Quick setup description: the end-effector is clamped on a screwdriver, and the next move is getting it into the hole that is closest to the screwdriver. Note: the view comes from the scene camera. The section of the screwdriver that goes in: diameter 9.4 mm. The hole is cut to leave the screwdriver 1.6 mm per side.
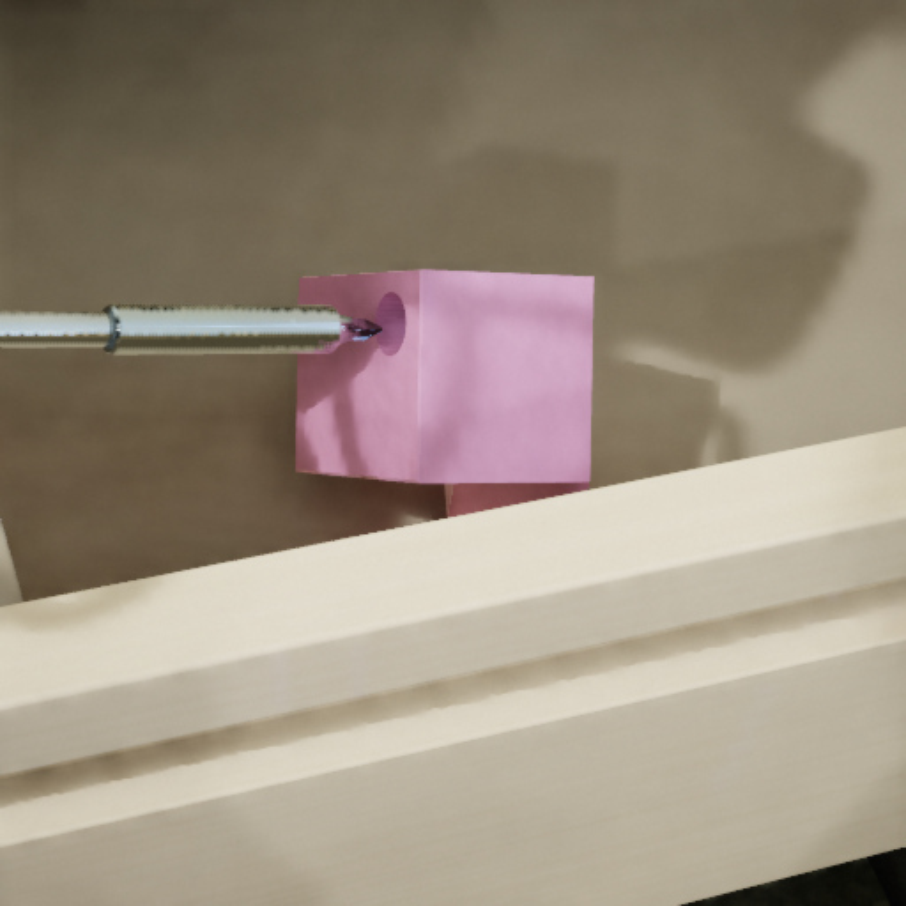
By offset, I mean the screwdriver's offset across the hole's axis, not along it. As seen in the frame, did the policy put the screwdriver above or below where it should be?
Below
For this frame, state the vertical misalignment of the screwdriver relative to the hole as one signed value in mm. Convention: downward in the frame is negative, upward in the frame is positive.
-1.0 mm
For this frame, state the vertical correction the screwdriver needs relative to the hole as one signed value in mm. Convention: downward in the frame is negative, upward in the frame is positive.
+1.0 mm
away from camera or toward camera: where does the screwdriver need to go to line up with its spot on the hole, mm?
toward camera, 2.8 mm
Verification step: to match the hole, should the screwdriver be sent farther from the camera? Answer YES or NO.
NO
